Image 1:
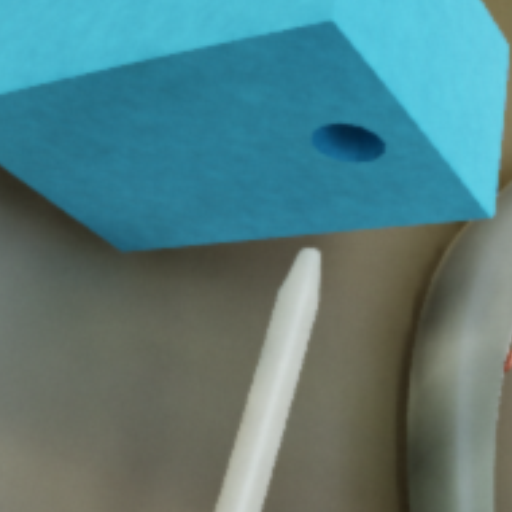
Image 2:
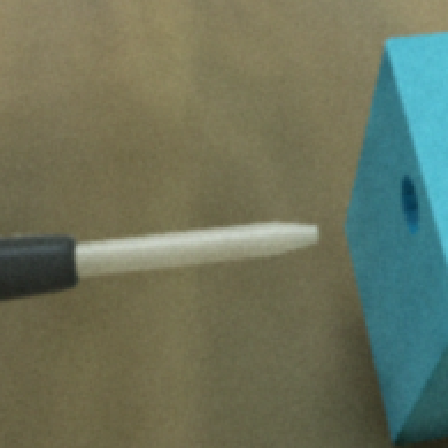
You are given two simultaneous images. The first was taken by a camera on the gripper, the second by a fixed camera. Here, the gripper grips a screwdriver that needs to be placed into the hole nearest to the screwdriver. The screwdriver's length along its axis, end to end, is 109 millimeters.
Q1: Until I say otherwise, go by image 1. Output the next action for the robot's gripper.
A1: Swing the screwdriver's tail end 5 degrees right, pivoting on its leading end. Shift the screwdriver 2.0 mm right and 2.5 mm closer to the camera. Then slide it straight in.
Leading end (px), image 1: (311, 252)
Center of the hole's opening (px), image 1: (347, 143)
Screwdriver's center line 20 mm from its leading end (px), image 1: (266, 409)
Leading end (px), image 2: (317, 233)
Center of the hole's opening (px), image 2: (410, 204)
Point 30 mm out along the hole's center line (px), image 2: (206, 234)
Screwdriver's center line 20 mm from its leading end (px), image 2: (179, 249)
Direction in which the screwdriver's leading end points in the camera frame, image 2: [0.98, -0.09, 0.16]
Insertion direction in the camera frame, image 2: [0.96, -0.11, 0.24]
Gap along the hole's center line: 13.9 mm
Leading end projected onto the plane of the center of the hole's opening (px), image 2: (408, 220)
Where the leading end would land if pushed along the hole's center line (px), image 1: (329, 150)
